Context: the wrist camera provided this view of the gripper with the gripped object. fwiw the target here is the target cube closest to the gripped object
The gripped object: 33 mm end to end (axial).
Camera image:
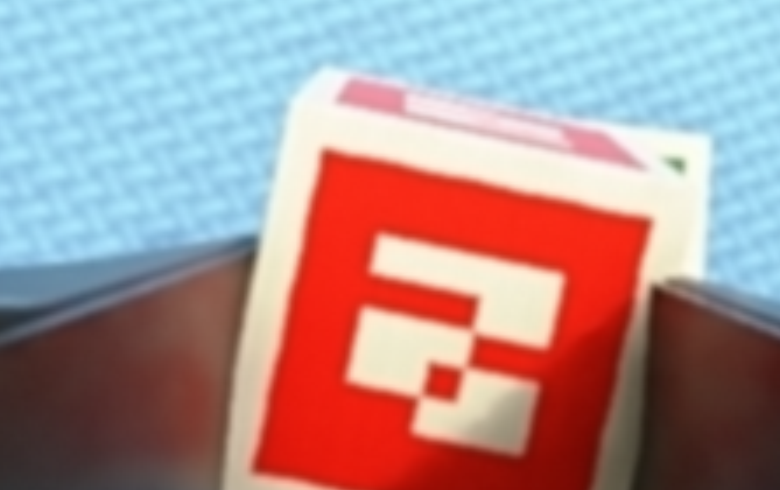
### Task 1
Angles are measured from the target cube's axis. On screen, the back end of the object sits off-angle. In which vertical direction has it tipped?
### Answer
Down
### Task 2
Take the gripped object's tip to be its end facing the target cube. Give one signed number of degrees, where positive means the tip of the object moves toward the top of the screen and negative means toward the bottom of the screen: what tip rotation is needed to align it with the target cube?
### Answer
-13
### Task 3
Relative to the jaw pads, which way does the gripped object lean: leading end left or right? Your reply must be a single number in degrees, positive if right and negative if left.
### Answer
-1
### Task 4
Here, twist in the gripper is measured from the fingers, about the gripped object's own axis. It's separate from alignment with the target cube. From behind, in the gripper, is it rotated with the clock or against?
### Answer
with
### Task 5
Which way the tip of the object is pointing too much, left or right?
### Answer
It points too much to the right.
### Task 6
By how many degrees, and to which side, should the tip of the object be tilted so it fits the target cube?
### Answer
9° to the left
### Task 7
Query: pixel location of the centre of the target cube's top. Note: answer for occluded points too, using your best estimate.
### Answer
(577, 253)
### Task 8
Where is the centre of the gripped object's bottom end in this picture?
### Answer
(442, 252)
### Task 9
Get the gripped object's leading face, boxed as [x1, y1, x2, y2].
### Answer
[256, 66, 629, 435]
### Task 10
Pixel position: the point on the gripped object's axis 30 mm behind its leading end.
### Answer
(450, 336)
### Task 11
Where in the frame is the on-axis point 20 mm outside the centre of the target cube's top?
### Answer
(630, 252)
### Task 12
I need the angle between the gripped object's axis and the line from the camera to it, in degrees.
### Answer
13 deg
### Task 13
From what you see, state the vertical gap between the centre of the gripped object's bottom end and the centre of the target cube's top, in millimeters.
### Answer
20.0 mm
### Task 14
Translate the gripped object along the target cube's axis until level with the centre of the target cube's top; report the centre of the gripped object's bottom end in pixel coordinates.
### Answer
(412, 254)
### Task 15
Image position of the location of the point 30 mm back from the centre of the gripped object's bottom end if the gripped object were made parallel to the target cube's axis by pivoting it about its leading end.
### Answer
(507, 249)
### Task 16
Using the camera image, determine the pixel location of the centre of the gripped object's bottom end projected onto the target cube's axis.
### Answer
(630, 252)
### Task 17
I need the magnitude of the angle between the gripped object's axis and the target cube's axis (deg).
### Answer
16 deg
